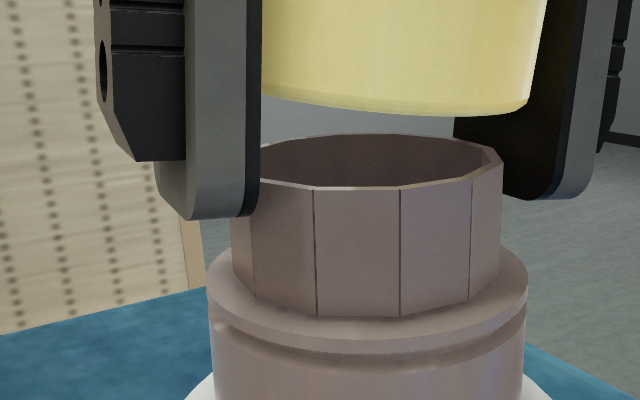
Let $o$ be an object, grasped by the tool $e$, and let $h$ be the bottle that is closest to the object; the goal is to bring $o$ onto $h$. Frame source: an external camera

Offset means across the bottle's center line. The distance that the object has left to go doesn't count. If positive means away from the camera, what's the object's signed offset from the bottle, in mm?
+4.4 mm
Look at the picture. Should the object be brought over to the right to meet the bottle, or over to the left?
left
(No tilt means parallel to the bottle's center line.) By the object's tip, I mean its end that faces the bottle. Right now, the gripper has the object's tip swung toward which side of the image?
Left
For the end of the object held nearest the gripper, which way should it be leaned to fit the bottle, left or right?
left
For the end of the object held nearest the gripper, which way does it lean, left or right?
right
